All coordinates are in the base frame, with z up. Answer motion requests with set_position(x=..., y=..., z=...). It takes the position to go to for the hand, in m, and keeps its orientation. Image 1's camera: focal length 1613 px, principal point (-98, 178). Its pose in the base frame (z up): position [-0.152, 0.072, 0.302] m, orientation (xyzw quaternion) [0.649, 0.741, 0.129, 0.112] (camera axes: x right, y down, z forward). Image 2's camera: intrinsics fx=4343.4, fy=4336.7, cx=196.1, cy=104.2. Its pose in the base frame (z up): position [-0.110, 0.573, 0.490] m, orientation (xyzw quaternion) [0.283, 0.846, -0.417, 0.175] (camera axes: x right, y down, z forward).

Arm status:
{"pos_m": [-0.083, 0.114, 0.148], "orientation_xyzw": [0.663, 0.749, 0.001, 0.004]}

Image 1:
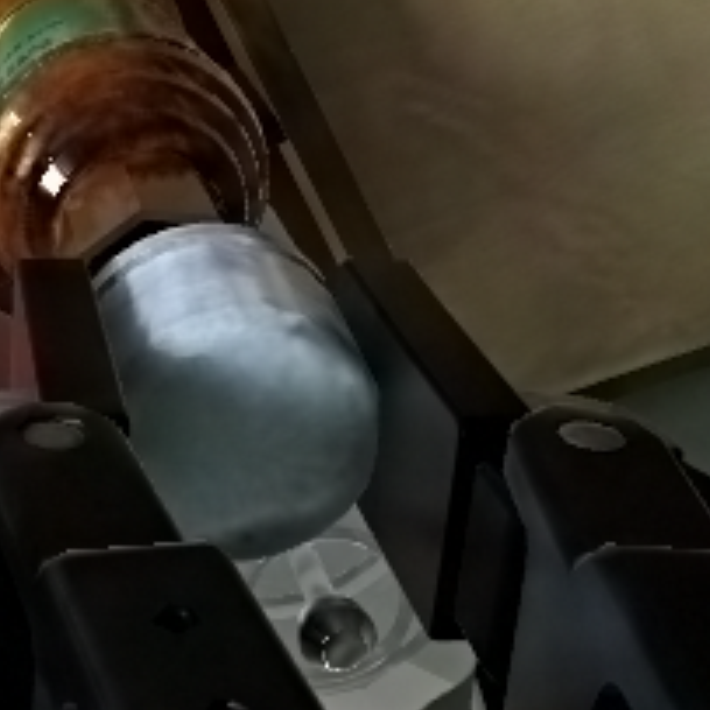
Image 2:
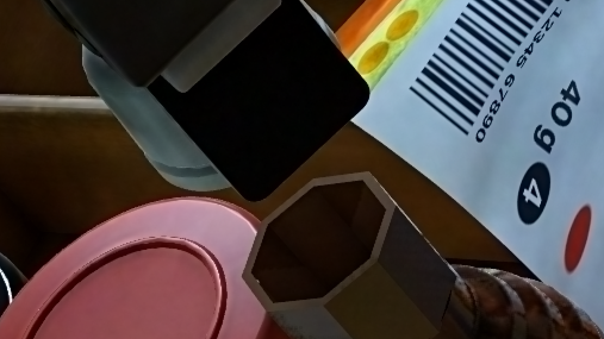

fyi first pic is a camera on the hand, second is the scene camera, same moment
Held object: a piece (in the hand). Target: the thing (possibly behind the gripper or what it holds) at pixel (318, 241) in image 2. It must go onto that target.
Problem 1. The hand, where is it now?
[-0.083, 0.114, 0.148]
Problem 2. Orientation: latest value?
[0.663, 0.749, 0.001, 0.004]
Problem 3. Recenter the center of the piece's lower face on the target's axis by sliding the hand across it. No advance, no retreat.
set_position(x=-0.078, y=0.115, z=0.148)
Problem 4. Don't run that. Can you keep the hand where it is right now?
set_position(x=-0.083, y=0.114, z=0.148)
